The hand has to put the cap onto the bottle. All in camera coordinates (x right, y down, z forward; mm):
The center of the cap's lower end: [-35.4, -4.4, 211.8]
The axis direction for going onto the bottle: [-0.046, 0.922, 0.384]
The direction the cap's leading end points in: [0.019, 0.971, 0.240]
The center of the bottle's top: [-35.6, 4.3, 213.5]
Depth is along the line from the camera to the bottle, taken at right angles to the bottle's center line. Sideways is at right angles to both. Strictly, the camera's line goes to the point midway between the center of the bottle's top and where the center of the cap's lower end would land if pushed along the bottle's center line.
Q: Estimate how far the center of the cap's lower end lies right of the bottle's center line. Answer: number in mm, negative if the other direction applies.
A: 0.1

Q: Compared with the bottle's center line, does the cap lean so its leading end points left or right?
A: right

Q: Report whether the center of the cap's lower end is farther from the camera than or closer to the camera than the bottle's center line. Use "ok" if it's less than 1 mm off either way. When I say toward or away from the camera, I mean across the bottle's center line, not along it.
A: farther

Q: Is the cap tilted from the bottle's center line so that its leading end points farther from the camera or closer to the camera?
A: closer
